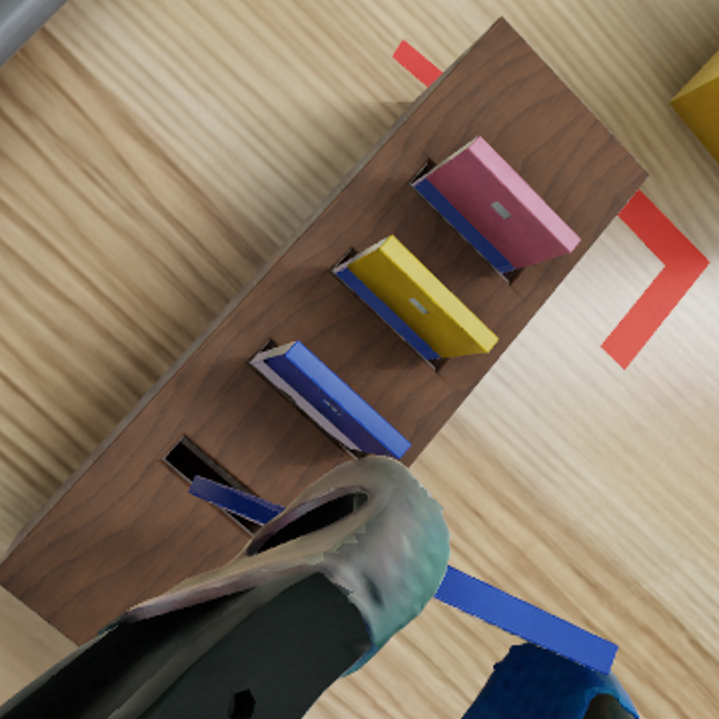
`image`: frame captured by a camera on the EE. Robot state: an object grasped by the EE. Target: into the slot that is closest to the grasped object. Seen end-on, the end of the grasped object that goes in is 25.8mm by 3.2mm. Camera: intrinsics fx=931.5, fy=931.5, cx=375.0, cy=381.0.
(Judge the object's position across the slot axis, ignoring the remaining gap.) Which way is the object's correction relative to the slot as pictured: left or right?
Left

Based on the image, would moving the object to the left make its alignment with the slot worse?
No

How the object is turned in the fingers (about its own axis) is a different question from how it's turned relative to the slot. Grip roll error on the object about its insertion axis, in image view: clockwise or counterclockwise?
counterclockwise

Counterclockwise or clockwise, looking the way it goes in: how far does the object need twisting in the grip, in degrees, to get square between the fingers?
clockwise, 15 degrees

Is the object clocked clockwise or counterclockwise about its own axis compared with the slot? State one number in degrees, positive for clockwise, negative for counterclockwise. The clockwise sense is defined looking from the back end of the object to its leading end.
-16

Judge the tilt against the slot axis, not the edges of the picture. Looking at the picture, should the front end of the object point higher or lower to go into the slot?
lower

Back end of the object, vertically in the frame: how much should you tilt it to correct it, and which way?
2°, up

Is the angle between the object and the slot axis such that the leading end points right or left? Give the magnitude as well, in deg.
Left, 12°

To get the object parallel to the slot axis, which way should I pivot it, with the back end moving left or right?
Left

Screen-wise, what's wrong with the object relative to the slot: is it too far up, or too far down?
It's too far down on the screen.
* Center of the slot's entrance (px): [231, 497]
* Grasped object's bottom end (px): [256, 512]
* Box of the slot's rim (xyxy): [160, 433, 299, 560]
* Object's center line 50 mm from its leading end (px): [400, 570]
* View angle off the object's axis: 23°
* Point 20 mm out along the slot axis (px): [247, 509]

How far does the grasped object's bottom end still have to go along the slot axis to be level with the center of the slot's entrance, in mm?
Hard to tell from nearly end-on: about 4 to 23 mm. A look from the side would settle it.
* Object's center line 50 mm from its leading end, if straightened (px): [321, 560]
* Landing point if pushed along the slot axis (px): [245, 504]
